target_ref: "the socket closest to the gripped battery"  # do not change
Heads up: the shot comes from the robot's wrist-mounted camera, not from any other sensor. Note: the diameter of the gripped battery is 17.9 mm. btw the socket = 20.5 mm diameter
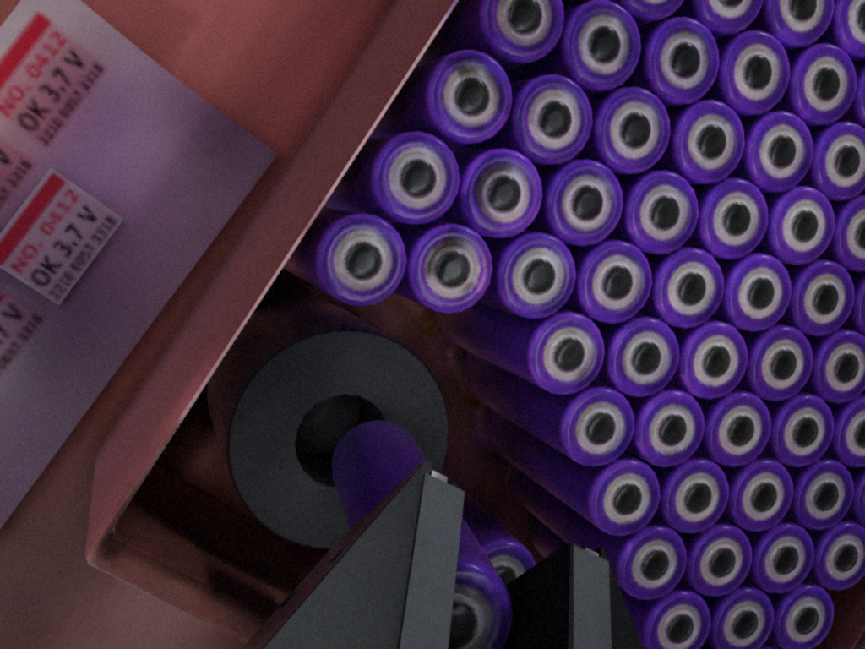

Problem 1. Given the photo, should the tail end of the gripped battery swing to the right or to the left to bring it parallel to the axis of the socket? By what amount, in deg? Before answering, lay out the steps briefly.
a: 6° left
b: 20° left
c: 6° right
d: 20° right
Leading end at (375, 461)
50 mm back along its center line: (427, 575)
If it were straight, that would be at (459, 558)
The difference has a component of 31.7 px to the left
At about 6.33 px/mm, that's 31.7 / 6.33 = 5.0 mm
Its tail end leans asin(5.0 / 50) = 6° that way, so its leading end points to the right
=> c
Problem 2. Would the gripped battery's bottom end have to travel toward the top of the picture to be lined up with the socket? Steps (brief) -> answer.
Leading end at (375, 461), socket at (343, 441)
Gap along the axis ≈ 12.9 mm
Pushed straight in, it lands at (359, 443)
Its miss has a component of 4.0 px toward the bottom of the picture
Scale that way ≈ 4.48 px/mm
Offset = 4.0 / 4.48 = 0.9 mm
=> Yes
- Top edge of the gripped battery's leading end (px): (374, 418)
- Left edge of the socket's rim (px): (294, 445)
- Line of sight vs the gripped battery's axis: 22°
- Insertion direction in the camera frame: [-0.32, -0.15, 0.94]
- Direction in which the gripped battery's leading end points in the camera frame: [-0.22, -0.20, 0.96]
